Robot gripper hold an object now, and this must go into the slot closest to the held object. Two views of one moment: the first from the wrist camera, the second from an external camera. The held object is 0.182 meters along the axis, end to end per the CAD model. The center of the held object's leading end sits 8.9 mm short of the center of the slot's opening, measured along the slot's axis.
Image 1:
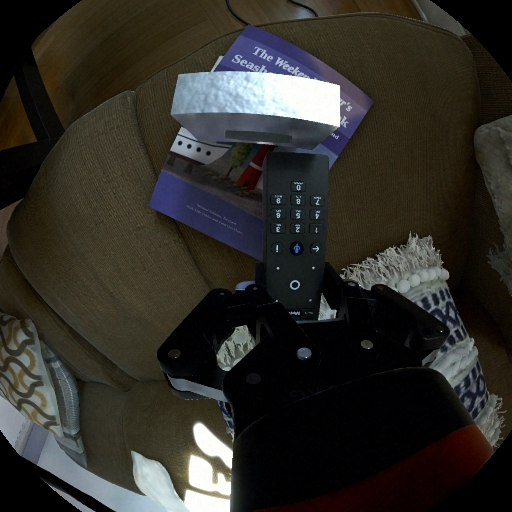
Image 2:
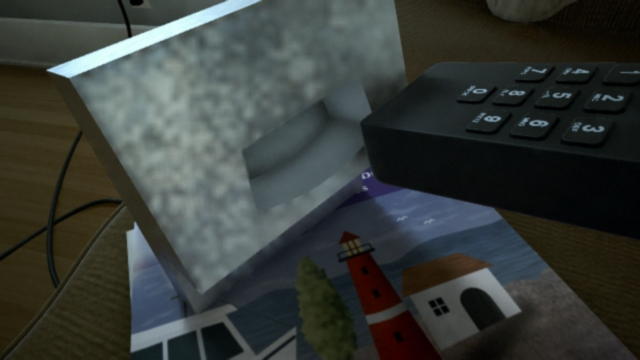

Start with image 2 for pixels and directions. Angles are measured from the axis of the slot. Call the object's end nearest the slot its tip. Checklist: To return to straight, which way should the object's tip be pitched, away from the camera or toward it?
The tip should be pitched 4° away from the camera.

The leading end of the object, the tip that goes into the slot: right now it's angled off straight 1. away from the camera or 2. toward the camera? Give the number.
2

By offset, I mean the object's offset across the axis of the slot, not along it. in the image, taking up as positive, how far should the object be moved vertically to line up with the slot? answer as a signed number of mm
-12.6 mm

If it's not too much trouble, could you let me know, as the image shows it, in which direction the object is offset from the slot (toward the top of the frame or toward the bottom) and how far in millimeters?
Toward the top of the frame, 12.6 mm

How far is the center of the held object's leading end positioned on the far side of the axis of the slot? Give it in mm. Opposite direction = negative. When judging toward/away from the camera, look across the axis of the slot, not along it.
25.5

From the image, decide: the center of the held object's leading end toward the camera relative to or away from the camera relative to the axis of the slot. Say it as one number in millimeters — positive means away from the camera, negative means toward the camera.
25.5
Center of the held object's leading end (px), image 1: [295, 154]
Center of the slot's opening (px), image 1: [258, 136]
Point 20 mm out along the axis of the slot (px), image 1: [255, 164]
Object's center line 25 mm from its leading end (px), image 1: [295, 188]
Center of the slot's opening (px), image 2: [316, 145]
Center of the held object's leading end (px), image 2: [404, 122]
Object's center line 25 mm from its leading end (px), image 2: [482, 130]
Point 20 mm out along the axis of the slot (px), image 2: [366, 160]
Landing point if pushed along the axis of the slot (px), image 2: [382, 118]
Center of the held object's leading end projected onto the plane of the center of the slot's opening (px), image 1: [296, 143]

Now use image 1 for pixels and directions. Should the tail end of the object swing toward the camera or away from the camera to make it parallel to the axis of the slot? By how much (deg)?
0 deg
